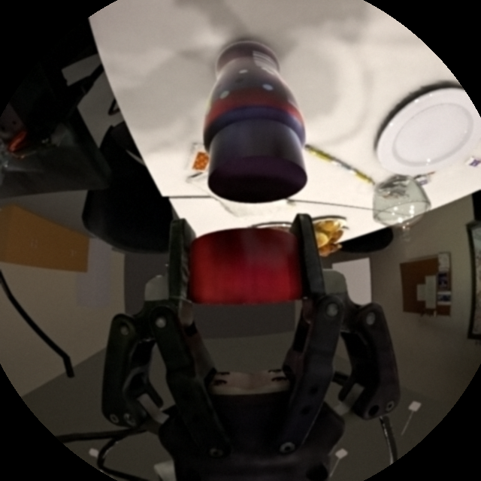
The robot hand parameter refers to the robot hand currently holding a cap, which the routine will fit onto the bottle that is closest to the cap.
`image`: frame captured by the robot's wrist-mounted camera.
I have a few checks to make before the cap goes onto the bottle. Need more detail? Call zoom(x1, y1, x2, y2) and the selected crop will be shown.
zoom(110, 90, 360, 340)
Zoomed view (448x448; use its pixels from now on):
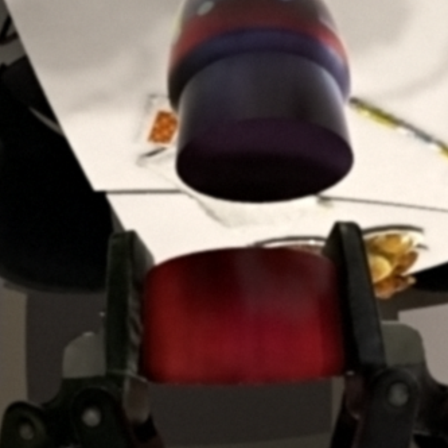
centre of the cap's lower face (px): (239, 279)
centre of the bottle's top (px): (265, 171)
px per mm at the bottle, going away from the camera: 2.0
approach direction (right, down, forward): [-0.03, -0.98, 0.19]
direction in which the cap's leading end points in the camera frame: [-0.03, -0.96, 0.29]
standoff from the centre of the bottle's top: 0.0220 m
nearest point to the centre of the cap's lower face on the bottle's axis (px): (271, 263)
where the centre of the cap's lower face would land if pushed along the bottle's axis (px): (237, 204)
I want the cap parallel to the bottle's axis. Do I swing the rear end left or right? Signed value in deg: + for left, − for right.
0.3
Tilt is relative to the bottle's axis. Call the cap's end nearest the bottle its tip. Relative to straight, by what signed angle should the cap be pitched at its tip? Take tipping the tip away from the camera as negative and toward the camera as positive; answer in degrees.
+6.1°
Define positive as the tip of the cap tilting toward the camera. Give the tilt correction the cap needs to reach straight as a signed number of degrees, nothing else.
6.1
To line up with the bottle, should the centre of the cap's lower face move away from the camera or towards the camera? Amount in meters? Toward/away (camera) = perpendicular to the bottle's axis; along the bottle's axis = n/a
towards, 0.0196 m
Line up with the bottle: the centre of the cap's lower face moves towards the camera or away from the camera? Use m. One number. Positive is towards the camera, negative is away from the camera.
0.0196
